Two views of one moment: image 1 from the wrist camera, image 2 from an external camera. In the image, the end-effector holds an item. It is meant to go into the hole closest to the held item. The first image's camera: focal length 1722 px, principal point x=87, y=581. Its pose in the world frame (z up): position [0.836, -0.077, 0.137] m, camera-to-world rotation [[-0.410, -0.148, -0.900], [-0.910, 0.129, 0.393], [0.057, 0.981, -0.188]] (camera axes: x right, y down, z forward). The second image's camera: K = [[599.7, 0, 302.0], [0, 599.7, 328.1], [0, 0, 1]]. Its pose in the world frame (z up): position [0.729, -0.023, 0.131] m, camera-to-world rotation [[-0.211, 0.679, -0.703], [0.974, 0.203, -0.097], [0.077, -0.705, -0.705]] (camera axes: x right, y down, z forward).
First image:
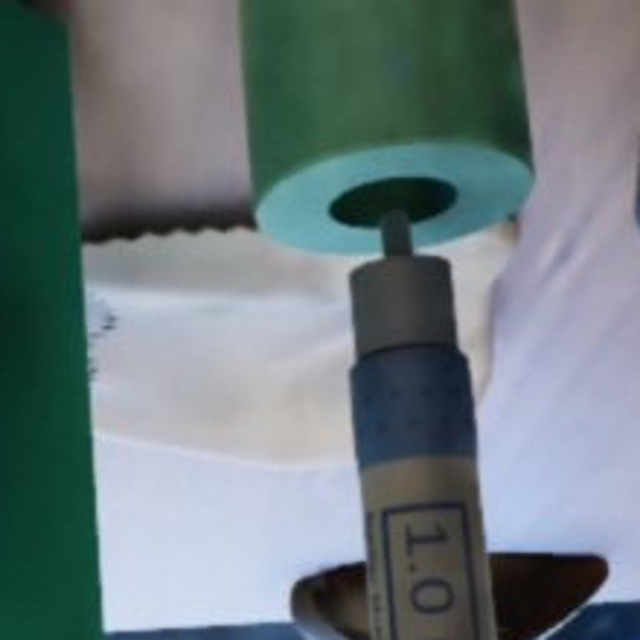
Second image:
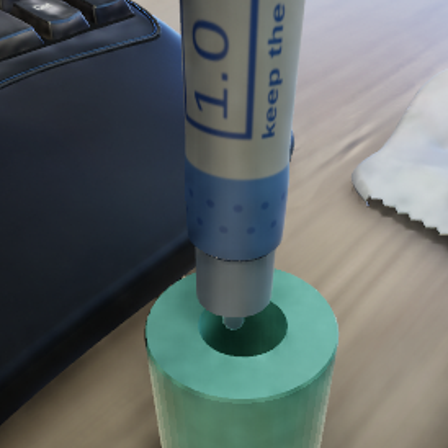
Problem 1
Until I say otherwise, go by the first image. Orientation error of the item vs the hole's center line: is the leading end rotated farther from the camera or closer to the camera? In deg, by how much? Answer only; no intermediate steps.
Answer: 3 degrees closer

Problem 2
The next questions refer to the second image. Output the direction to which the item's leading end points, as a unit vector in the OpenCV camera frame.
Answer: [-0.10, 0.73, 0.67]

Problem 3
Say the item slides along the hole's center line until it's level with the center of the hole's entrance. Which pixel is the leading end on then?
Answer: x=233, y=336

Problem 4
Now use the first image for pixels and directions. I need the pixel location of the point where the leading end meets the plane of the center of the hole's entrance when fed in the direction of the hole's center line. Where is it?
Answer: x=392, y=192

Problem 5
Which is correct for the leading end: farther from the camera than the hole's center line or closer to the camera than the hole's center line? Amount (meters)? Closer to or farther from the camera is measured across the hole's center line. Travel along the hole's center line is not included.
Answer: 0.0031 m closer

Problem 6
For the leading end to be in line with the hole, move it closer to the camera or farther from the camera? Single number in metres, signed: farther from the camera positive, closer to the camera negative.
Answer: 0.0031

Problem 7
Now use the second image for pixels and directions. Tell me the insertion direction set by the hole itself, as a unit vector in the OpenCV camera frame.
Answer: [-0.08, 0.71, 0.70]

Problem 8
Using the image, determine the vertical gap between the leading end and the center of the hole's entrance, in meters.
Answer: 0.0020

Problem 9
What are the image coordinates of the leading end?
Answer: x=233, y=327

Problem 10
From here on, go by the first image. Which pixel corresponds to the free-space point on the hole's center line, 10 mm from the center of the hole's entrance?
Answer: x=401, y=294

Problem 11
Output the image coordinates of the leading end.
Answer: x=393, y=210

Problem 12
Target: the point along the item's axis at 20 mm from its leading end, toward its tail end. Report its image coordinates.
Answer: x=410, y=400

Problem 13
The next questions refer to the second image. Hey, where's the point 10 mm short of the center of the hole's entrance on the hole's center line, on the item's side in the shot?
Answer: x=243, y=273

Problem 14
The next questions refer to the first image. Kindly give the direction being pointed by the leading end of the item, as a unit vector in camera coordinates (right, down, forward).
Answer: [-0.06, -0.99, 0.14]

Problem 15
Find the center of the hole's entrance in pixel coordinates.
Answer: x=393, y=203

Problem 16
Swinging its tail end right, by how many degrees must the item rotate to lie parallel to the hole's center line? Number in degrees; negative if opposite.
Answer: 0

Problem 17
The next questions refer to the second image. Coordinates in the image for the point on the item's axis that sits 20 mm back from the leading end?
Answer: x=236, y=207

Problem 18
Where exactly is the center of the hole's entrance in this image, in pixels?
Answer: x=243, y=324

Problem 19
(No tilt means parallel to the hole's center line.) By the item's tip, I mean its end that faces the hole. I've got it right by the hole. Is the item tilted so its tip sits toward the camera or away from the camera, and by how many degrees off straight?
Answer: Tip toward the camera, 2°
